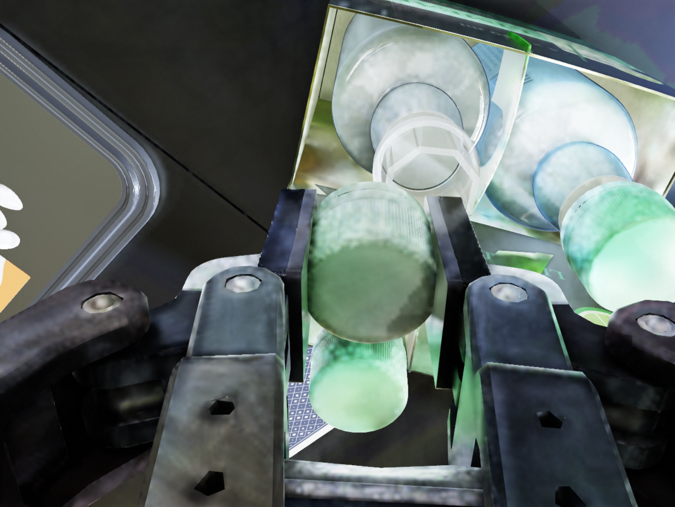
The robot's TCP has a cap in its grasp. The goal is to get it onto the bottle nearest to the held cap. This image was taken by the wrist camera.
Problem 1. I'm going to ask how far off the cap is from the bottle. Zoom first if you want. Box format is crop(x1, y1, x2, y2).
crop(190, 40, 550, 400)
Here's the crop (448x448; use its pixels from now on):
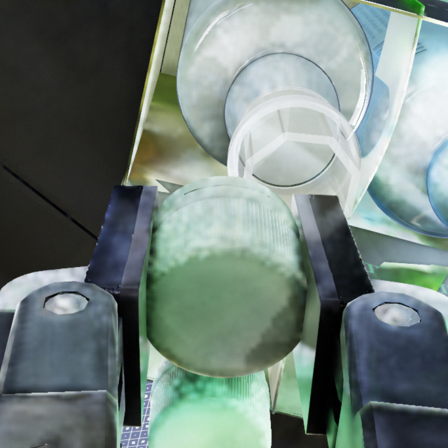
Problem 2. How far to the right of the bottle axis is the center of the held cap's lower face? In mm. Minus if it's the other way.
-13.7
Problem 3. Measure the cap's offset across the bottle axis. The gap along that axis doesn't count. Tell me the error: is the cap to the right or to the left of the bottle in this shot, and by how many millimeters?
To the left, 13.7 millimeters
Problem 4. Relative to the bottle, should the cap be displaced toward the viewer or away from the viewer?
Toward the viewer
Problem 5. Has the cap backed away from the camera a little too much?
Yes
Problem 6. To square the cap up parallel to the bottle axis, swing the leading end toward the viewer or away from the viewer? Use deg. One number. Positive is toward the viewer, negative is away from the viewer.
-5
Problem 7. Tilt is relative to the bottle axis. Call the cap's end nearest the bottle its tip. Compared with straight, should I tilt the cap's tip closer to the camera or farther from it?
Farther from the camera.
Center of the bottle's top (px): (299,189)
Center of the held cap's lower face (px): (223,242)
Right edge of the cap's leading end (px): (298,233)
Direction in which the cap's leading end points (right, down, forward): [0.03, -0.56, 0.83]
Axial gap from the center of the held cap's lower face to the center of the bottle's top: 6.9 mm
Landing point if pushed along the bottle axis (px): (222,224)
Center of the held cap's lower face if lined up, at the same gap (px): (303,205)
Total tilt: 5°
